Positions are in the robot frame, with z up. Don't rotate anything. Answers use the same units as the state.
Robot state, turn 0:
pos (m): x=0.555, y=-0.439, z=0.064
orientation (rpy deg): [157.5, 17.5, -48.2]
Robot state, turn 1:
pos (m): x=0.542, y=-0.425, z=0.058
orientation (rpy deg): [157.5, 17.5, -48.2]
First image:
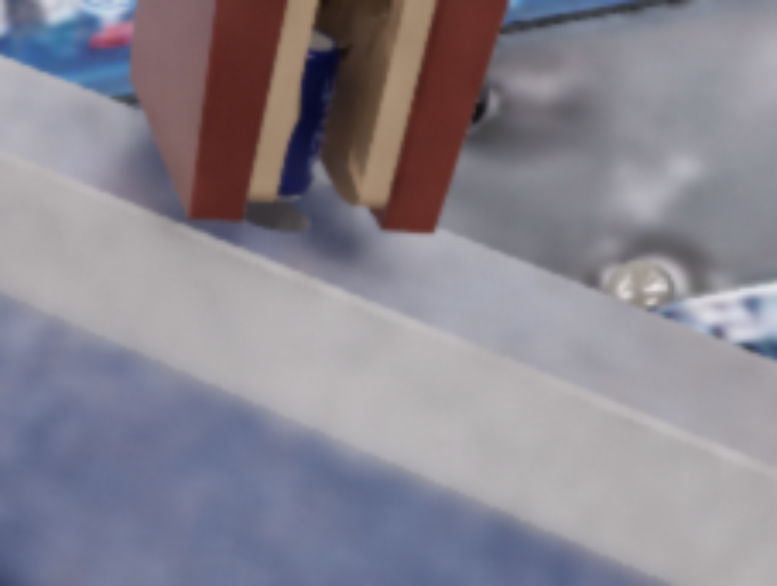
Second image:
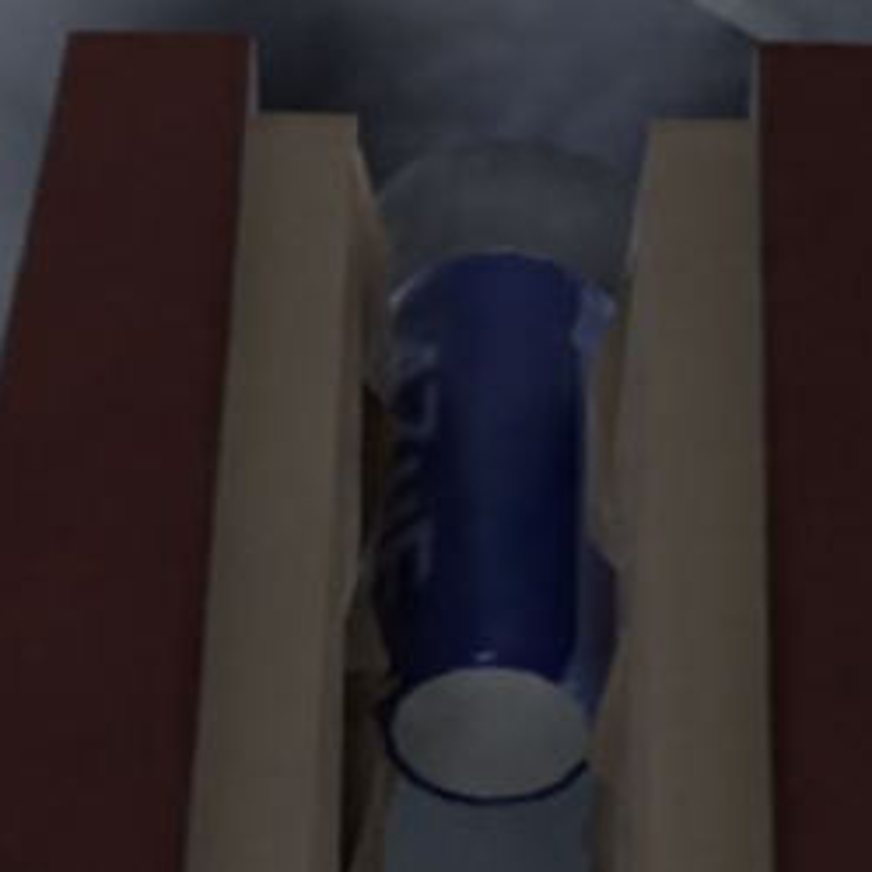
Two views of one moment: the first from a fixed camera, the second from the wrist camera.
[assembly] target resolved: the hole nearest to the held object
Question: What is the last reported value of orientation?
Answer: [157.5, 17.5, -48.2]

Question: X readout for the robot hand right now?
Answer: 0.542 m

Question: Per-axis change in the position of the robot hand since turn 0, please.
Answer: x=-0.013, y=0.014, z=-0.006
